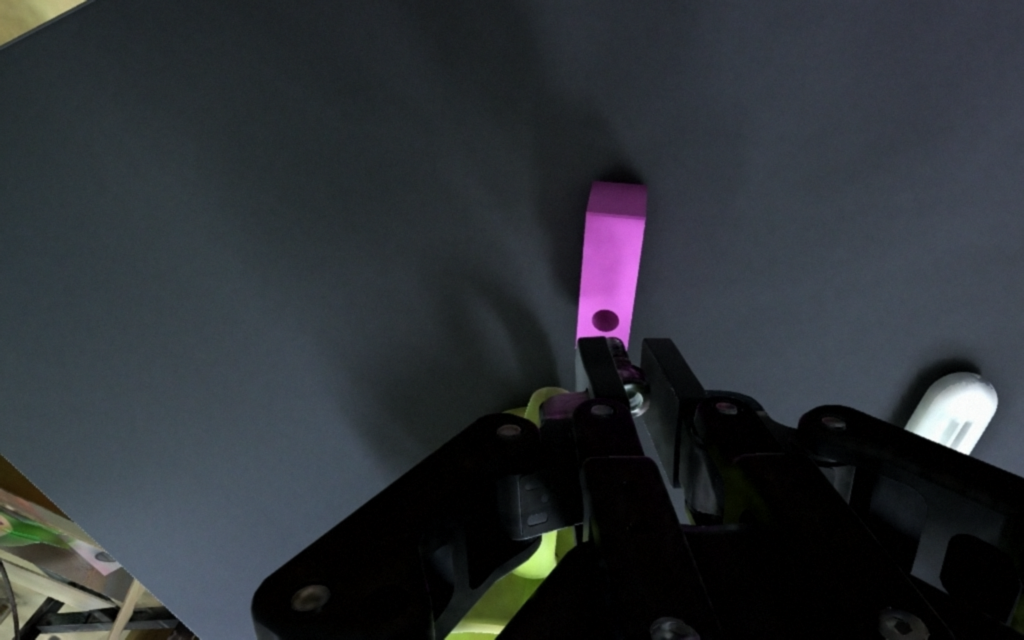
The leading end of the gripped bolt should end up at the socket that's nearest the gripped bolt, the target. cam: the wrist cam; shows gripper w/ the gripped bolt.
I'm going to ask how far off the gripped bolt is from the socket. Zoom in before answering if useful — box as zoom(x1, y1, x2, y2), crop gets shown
zoom(530, 240, 700, 410)
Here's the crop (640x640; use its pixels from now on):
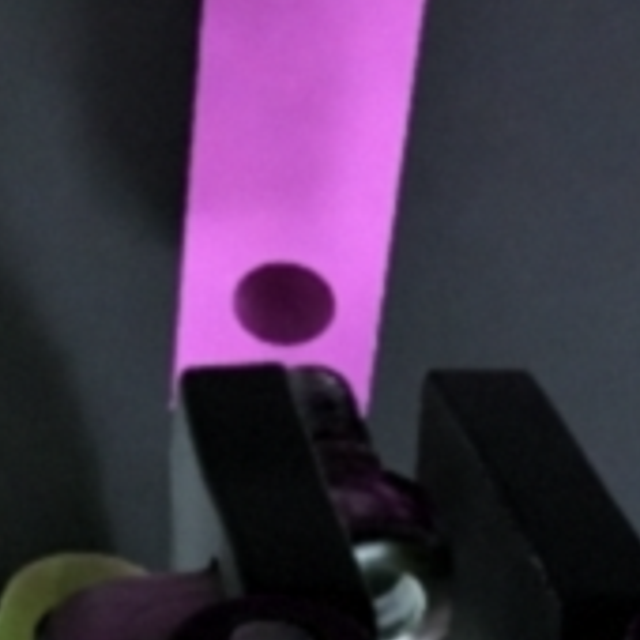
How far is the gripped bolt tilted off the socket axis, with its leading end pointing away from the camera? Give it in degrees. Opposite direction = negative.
+5
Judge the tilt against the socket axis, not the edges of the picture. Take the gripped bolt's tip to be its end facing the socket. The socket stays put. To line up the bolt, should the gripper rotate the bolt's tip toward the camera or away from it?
Rotate the tip 5° toward the camera.
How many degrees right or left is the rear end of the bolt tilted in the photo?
14° right.
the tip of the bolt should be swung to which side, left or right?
right
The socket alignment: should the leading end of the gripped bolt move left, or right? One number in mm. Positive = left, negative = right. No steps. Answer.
+2.5
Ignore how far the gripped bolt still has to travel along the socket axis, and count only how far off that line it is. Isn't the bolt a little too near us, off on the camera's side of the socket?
Yes
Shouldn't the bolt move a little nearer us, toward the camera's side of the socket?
No
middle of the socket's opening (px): (283, 304)
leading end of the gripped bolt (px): (303, 407)
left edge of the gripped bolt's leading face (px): (251, 408)
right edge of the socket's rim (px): (335, 310)
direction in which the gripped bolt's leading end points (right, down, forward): [-0.06, -0.52, 0.85]
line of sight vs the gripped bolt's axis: 36°
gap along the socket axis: 18.5 mm
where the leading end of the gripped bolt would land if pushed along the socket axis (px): (318, 270)
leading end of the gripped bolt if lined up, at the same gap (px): (266, 442)
